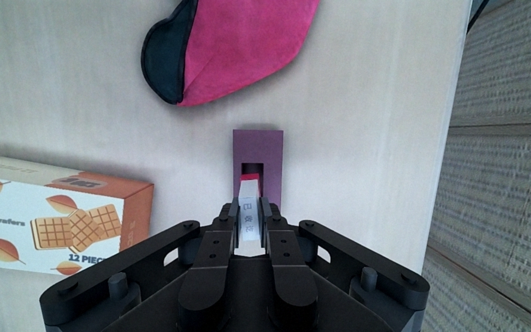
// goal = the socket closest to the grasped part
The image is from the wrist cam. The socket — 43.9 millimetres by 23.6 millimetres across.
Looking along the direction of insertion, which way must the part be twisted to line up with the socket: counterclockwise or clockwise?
clockwise

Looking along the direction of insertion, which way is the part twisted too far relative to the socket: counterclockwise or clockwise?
counterclockwise

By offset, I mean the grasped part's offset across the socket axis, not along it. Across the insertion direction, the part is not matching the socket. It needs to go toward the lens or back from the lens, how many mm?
Toward the lens, 7.1 mm.

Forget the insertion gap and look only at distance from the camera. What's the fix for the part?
Move it toward the camera.

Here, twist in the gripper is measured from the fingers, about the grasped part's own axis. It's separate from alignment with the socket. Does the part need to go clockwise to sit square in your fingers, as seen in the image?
Yes
